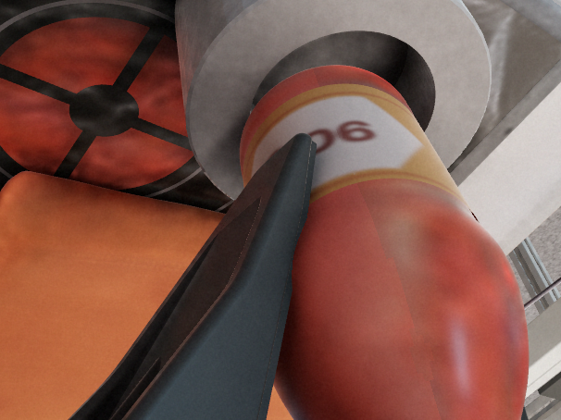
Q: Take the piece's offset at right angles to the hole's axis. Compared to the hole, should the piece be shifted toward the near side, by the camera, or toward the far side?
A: Toward the near side, 3 mm.
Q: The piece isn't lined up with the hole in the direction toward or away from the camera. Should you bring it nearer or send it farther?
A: Nearer
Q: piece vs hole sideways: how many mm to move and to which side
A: 5 mm, right
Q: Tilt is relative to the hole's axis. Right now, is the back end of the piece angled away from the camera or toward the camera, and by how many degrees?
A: Toward the camera, 13 degrees
